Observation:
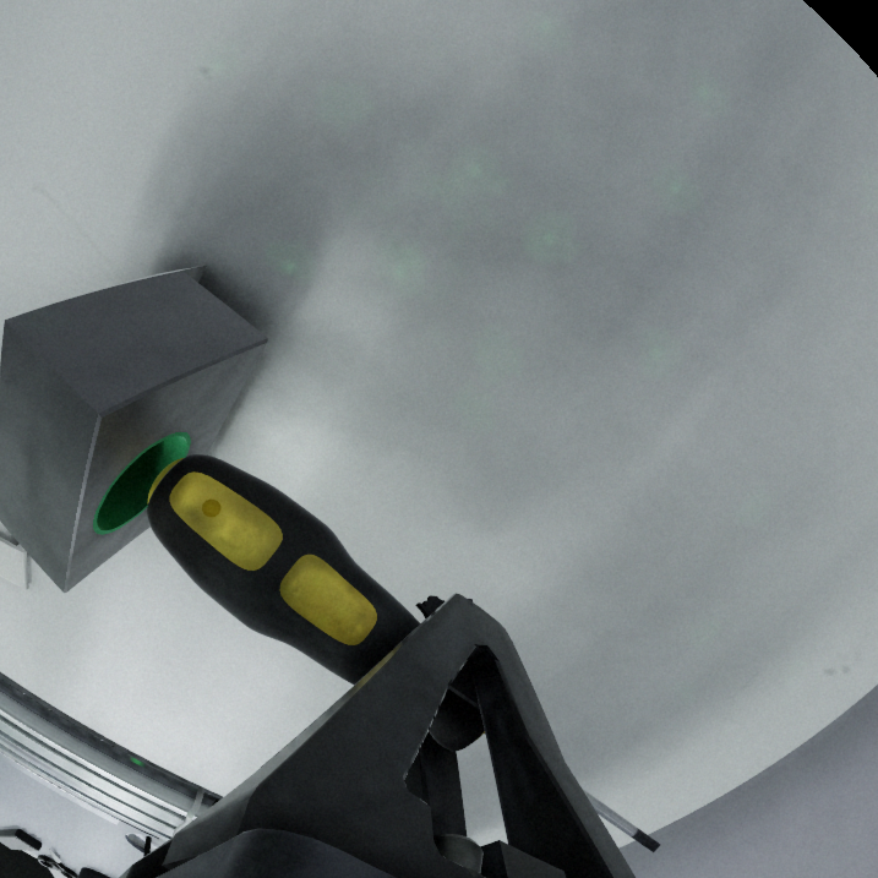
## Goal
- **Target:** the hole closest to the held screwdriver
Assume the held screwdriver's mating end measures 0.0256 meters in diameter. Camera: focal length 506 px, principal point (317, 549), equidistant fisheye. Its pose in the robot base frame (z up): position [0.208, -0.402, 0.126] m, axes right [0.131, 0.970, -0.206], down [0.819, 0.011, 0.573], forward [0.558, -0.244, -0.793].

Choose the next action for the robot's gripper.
Swing the held screwdriver's tail end 5° toward the bottom of the picture, pivoting on its leading end. Move the held screwdriver 4 mm toward the bottom of the picture and 5 mm further from the camera. Then push it straight in.
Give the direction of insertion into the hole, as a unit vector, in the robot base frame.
[-0.66, -0.72, -0.22]
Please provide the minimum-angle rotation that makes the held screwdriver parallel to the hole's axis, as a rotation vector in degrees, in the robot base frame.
[2, -1, -4]
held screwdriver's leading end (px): (161, 477)
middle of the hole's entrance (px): (143, 484)
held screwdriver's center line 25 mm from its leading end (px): (254, 550)
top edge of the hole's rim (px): (186, 439)
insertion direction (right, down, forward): [-0.74, -0.68, -0.01]
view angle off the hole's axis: 71°
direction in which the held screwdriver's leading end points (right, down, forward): [-0.79, -0.61, 0.00]
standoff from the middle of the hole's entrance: 4 mm
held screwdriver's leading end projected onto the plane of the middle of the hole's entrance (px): (149, 466)
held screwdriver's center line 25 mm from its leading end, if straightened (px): (247, 558)
